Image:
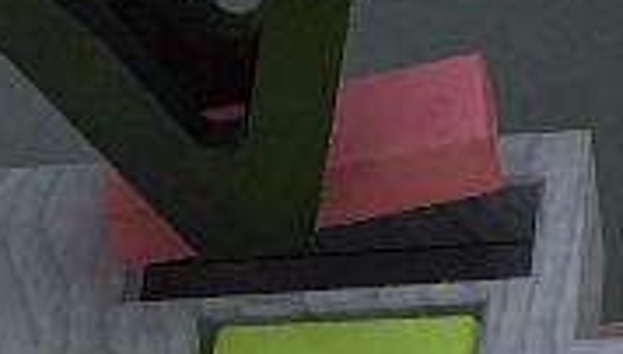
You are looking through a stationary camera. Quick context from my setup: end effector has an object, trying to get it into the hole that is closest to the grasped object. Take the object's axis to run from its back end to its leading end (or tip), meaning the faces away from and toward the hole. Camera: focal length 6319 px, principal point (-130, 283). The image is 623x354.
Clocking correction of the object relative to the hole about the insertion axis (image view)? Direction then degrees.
CW 6 deg

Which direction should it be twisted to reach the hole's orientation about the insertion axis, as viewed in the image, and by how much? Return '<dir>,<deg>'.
clockwise,6

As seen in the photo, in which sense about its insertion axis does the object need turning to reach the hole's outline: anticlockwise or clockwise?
clockwise

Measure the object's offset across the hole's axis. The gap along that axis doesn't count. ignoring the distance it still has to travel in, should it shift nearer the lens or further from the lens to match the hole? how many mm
nearer the lens, 5.2 mm

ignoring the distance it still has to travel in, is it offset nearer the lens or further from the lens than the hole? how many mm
further from the lens, 5.2 mm

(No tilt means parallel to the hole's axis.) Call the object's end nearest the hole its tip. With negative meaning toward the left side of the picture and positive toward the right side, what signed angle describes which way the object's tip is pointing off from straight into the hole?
+6°

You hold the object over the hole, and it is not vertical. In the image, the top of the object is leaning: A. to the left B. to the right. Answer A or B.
A

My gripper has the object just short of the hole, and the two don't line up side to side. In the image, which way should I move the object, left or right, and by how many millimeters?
Right, 1.5 mm
